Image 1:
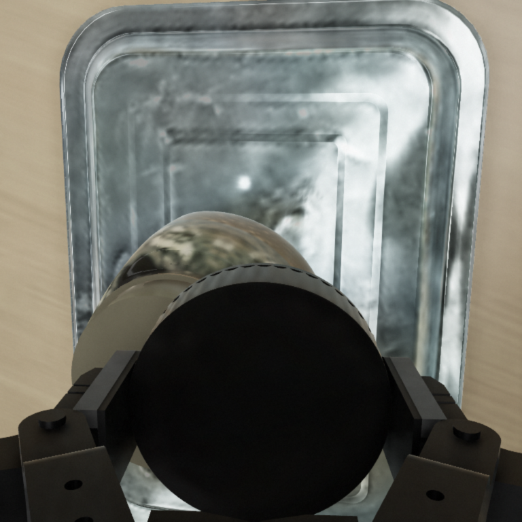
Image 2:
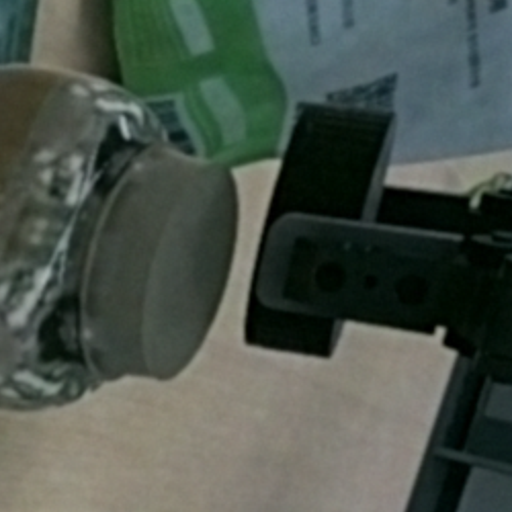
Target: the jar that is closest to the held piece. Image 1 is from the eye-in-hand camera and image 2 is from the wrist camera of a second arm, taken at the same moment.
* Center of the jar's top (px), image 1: [156, 385]
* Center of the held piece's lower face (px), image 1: [261, 376]
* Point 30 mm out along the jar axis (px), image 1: [111, 433]
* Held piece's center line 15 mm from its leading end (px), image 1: [260, 401]
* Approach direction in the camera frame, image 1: [0.20, -0.19, 0.96]
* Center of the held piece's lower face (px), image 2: [277, 226]
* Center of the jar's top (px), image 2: [192, 273]
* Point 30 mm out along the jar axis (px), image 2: [324, 298]
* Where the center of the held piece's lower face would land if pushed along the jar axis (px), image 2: [248, 221]
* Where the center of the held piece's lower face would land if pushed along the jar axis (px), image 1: [267, 367]
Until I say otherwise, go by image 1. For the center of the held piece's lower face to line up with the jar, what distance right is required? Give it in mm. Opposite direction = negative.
-33.3
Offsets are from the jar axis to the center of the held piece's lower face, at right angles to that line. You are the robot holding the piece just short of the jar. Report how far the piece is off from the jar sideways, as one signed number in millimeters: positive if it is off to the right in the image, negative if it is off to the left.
+33.3 mm
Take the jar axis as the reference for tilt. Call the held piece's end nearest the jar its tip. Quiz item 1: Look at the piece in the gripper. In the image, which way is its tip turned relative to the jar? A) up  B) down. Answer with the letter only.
A
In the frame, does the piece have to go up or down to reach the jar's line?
It has to go down in the frame.
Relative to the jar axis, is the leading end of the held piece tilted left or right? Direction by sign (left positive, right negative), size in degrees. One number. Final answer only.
10
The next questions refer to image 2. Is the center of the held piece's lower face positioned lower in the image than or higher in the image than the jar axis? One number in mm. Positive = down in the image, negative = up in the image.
-15.3
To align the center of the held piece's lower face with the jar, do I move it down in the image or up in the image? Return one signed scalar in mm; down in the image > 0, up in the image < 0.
15.3
